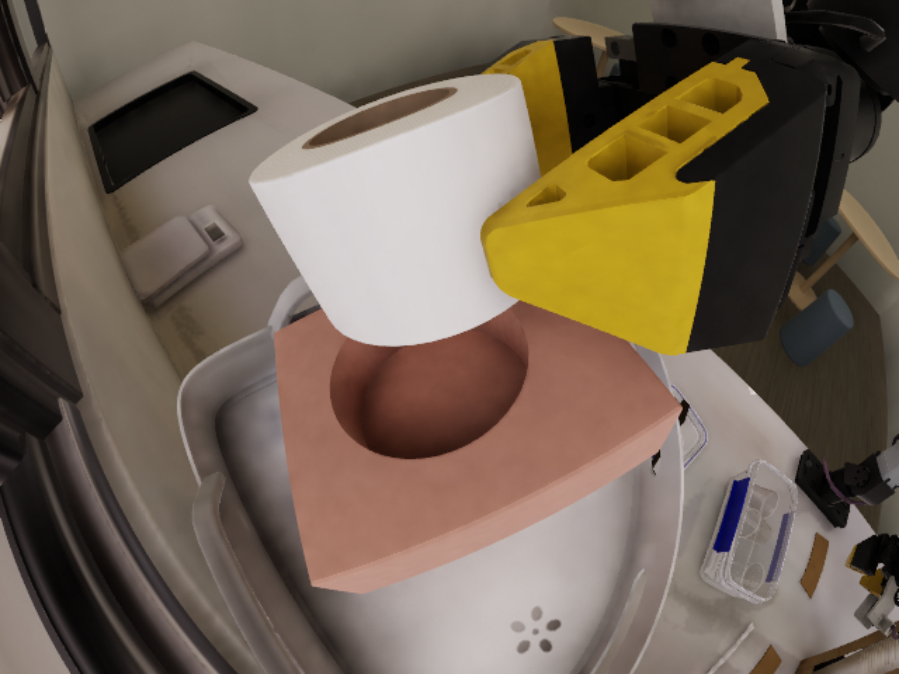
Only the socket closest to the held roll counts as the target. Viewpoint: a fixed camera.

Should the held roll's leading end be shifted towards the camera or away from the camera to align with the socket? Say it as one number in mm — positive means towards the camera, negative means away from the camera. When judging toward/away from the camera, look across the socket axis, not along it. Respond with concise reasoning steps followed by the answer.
Leading end at (433, 260), socket at (423, 360)
Gap along the axis ≈ 28.1 mm
Pushed straight in, it lands at (456, 326)
Its miss has a component of 18.5 px away from the camera
Scale that way ≈ 2.41 px/mm
Offset = 18.5 / 2.41 = 7.7 mm
So: 7.7
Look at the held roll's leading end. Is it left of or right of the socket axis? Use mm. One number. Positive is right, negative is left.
14.0
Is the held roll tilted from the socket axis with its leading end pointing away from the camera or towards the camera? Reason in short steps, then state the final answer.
If it were straight, the held roll would be seen about 52° from end-on
It's seen about 60° from end-on
Its back end leans 60 - 52 = 8° away from the camera, so its leading end points towards the camera
So: towards
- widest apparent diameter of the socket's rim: 207 px
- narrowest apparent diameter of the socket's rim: 163 px
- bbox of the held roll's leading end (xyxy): [326, 203, 552, 347]
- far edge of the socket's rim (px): (399, 296)
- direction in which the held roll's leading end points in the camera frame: [0.28, 0.69, 0.67]
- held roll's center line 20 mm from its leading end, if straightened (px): (411, 199)
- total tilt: 7°
